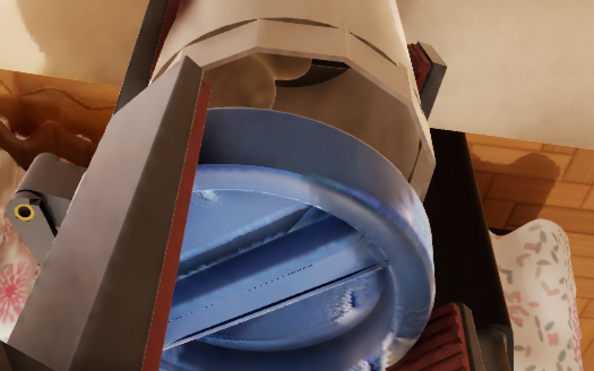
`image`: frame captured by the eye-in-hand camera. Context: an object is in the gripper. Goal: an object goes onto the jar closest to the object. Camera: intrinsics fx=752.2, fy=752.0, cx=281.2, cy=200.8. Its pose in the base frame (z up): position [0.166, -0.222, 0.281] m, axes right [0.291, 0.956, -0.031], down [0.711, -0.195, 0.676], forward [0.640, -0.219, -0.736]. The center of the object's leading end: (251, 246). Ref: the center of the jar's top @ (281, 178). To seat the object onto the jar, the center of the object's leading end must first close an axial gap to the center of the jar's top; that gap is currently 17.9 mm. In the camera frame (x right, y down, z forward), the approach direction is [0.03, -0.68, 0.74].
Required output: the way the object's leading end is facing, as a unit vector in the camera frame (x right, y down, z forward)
[0.08, -0.70, 0.71]

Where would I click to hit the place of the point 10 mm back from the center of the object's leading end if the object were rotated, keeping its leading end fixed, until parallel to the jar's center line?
(249, 277)

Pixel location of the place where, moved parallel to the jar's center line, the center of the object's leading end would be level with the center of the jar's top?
(255, 197)

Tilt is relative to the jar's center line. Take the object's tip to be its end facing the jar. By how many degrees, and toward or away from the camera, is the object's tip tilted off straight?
2 degrees, toward the camera.

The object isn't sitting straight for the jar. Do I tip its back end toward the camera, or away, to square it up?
Toward

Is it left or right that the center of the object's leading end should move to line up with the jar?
right

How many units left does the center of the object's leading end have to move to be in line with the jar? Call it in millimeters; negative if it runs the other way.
-6

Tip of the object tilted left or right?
Right

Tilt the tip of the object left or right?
Left

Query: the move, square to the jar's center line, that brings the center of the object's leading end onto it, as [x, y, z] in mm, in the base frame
[-4.5, 8.4, 0.0]

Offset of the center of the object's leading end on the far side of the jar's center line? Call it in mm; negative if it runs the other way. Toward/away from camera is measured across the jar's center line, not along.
+7

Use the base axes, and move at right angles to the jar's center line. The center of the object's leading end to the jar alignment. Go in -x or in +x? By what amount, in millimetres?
5 mm -x

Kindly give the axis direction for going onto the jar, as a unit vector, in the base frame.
[0.00, 0.00, -1.00]

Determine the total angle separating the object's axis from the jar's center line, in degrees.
3
